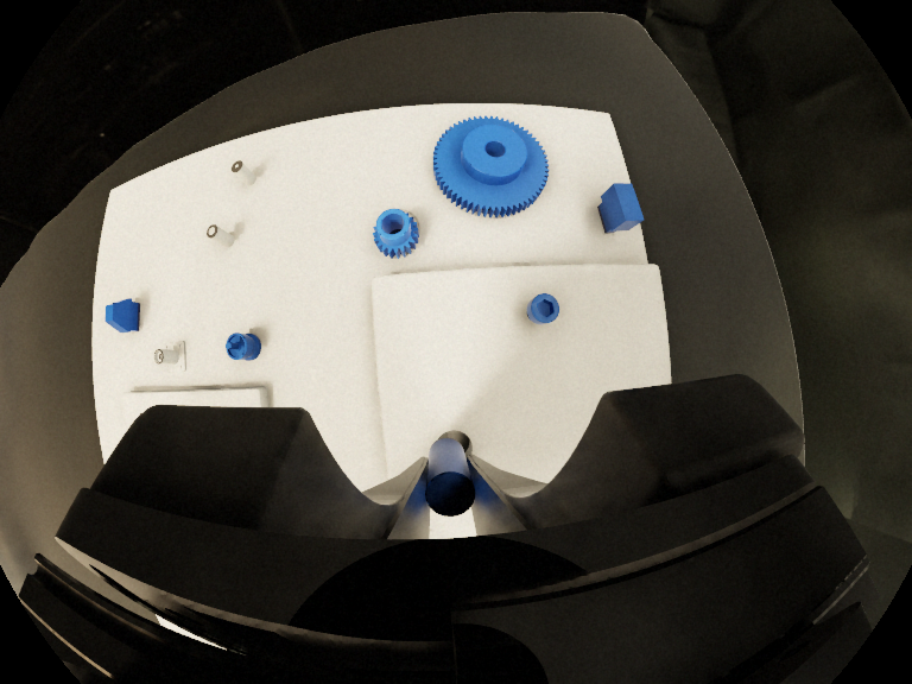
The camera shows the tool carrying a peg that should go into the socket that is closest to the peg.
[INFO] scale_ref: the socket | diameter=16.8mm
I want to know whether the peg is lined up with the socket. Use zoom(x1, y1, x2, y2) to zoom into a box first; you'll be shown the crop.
zoom(380, 410, 500, 530)
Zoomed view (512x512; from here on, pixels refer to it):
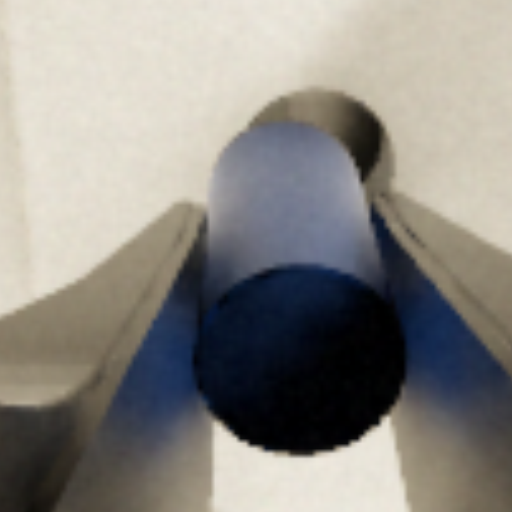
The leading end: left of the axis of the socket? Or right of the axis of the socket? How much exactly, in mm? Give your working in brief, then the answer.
Leading end at [284, 190], socket at [315, 165]
Gap along the axis ≈ 0.3 mm
Pushed straight in, it lands at [284, 189]
Its miss has a component of 33.8 px left
Scale that way ≈ 9.34 px/mm
Offset = 33.8 / 9.34 = 3.6 mm
Answer: left, 3.6 mm
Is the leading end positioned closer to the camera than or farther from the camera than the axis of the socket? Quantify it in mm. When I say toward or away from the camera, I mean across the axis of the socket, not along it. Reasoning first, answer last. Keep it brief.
Leading end at [284, 190], socket at [315, 165]
Gap along the axis ≈ 0.3 mm
Pushed straight in, it lands at [284, 189]
Its miss has a component of 19.8 px farther from the camera
Scale that way ≈ 8.88 px/mm
Offset = 19.8 / 8.88 = 2.2 mm
Answer: farther, 2.2 mm
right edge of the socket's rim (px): [393, 155]
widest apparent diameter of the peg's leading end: 151 px
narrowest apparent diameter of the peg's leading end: 141 px
